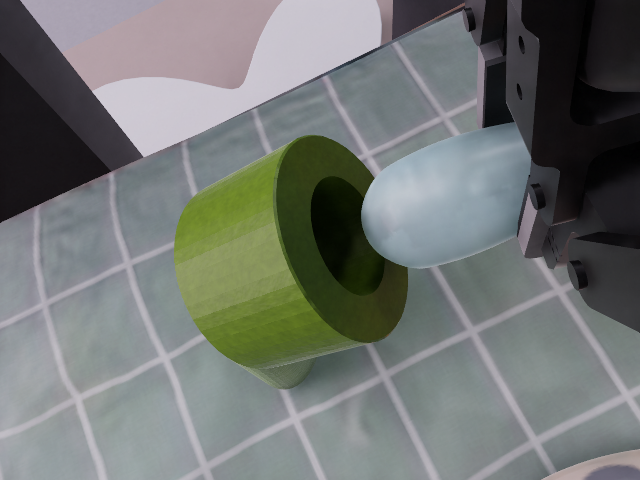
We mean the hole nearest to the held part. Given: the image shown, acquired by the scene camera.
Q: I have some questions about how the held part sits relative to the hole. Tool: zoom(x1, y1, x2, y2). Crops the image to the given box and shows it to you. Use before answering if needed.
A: zoom(200, 30, 550, 380)
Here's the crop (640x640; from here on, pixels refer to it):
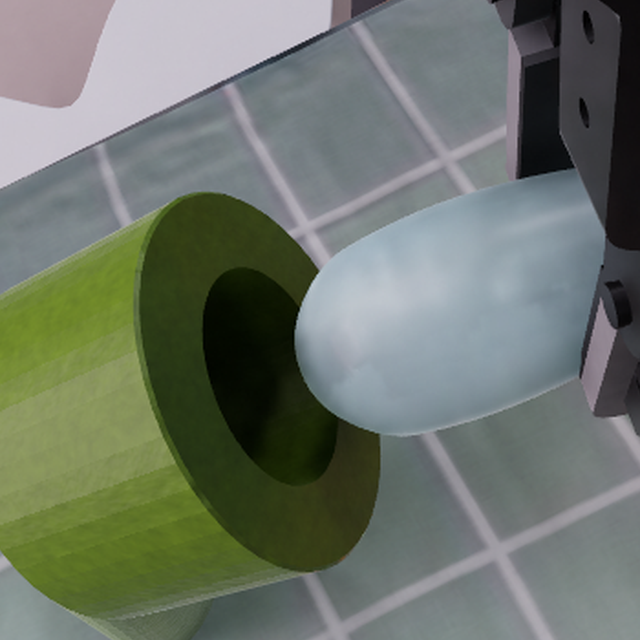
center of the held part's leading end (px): (303, 369)
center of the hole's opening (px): (274, 374)
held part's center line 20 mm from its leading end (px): (424, 323)
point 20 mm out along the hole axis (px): (383, 332)
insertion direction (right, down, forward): [-0.77, 0.30, 0.57]
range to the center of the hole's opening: 16.9 cm
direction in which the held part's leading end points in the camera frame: [-0.87, 0.34, 0.36]
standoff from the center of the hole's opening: 4.1 mm
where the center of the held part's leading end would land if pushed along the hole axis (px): (282, 378)
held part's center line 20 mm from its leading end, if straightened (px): (415, 327)
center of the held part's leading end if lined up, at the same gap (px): (295, 366)
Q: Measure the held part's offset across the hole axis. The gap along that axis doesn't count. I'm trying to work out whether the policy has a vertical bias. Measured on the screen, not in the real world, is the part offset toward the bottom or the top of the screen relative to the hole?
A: Bottom
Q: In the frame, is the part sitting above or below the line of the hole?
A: Below
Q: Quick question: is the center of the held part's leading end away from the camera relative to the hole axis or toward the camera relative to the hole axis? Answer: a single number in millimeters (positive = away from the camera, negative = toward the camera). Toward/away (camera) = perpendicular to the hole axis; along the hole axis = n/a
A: 2.0
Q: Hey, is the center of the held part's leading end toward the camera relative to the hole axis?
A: no
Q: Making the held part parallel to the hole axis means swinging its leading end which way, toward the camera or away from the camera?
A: away
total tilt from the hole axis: 13°
